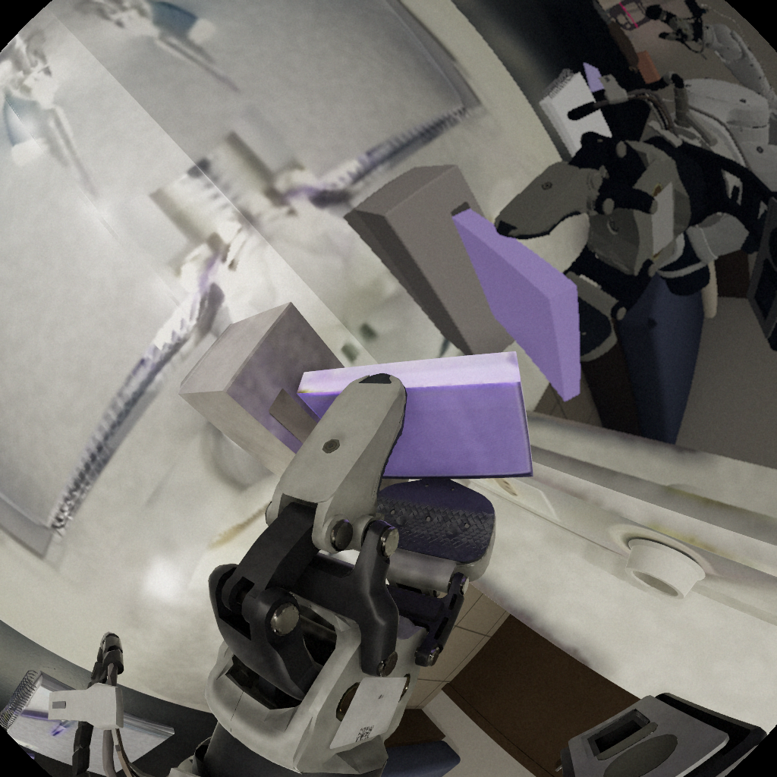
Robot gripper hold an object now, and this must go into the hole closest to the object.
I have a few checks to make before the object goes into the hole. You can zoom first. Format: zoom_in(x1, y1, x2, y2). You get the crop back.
zoom_in(170, 240, 580, 650)
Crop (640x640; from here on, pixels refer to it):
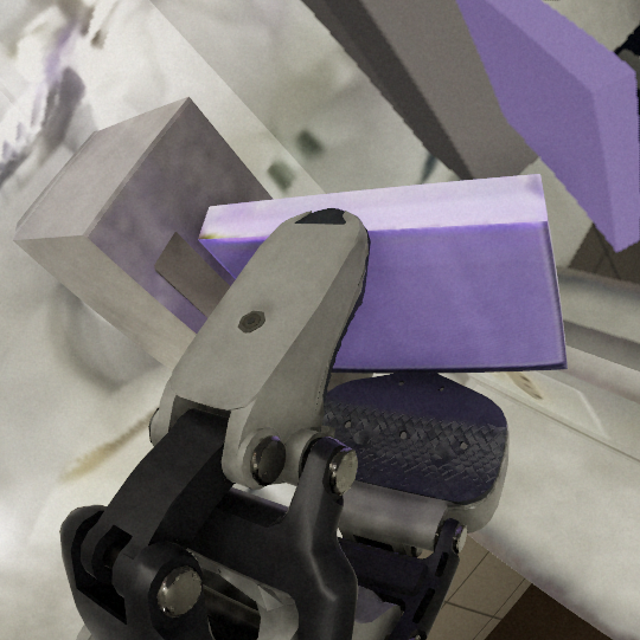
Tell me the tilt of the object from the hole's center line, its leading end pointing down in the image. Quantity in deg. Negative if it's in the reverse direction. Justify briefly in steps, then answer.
Leading end at [273, 302]
50 mm back along its center line: [444, 296]
If it were straight, that would be at [427, 311]
The difference has a component of 18.5 px up in the image
At about 4.15 px/mm, that's 18.5 / 4.15 = 4.5 mm
Its back end leans asin(4.5 / 50) = 5° that way, so its leading end points down in the image
Answer: +5
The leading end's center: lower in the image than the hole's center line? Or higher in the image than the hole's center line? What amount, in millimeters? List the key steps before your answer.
Leading end at [273, 302], hole at [249, 328]
Gap along the axis ≈ 7.3 mm
Pushed straight in, it lands at [255, 301]
Its miss has a component of 28.2 px up in the image
Scale that way ≈ 3.39 px/mm
Offset = 28.2 / 3.39 = 8.3 mm
Answer: higher, 8.3 mm
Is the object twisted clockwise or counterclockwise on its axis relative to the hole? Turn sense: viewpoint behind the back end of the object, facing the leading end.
counterclockwise
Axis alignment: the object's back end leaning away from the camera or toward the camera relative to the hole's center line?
away
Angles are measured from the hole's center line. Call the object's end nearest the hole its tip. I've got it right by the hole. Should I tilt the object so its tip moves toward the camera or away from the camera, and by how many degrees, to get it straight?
Tip away from the camera, 12°
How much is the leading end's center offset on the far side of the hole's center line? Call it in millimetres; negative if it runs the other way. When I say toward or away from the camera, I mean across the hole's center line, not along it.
+1.6
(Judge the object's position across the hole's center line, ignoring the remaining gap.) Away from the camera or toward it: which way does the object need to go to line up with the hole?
toward
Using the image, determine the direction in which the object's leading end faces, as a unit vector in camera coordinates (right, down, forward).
[-0.90, 0.08, 0.43]
